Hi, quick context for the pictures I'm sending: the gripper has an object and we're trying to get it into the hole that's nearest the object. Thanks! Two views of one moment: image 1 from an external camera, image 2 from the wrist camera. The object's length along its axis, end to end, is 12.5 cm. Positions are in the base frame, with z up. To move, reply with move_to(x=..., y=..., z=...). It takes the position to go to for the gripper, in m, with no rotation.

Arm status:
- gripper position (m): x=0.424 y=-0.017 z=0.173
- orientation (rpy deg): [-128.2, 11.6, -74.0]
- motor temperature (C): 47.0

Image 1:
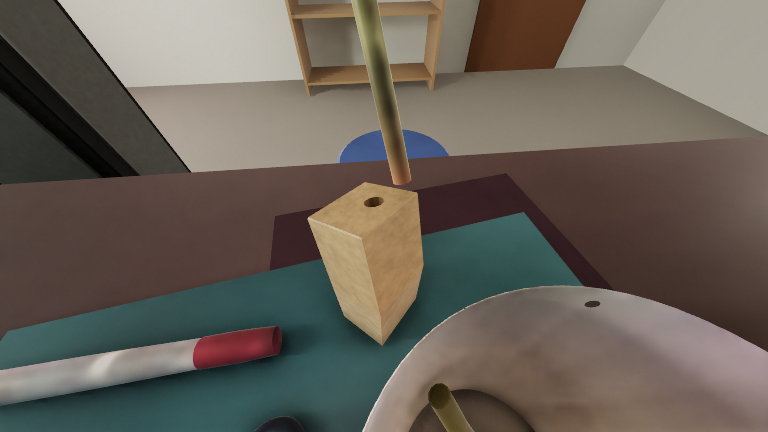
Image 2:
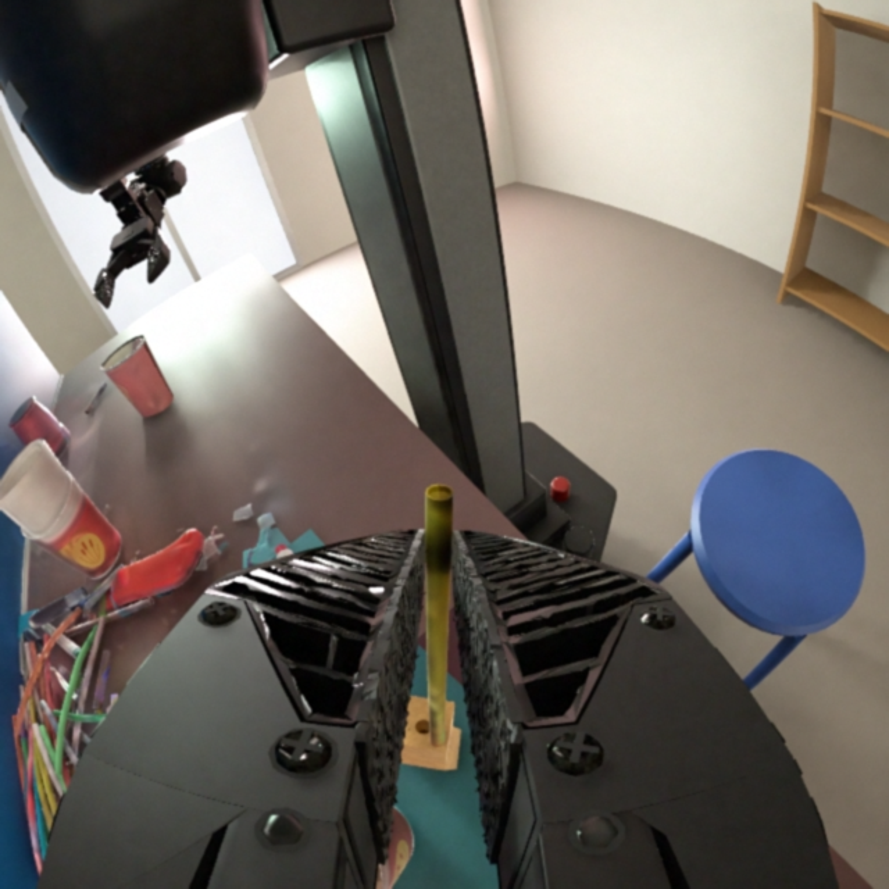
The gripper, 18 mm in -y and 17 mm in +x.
move_to(x=0.441, y=-0.035, z=0.173)
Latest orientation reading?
[-128.2, 11.6, -74.0]
